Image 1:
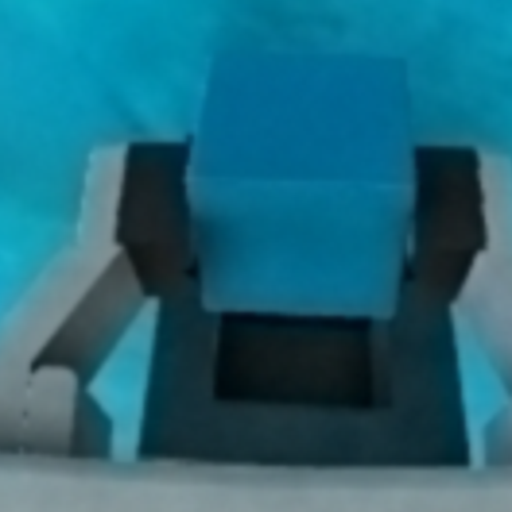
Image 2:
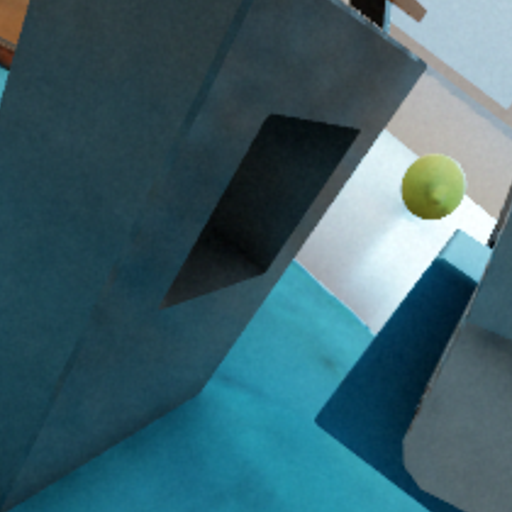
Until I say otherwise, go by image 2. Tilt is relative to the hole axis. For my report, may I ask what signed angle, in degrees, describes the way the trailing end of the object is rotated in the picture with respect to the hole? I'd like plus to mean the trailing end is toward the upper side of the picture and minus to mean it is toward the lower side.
+5°
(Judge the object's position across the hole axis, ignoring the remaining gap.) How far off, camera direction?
2 mm too far from the camera.
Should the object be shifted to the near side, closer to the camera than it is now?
Yes
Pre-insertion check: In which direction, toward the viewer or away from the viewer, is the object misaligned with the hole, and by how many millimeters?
Away from the viewer, 2 mm
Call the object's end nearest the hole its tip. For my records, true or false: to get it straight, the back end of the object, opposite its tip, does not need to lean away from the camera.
True
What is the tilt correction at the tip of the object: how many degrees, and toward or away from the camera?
3° away from the camera
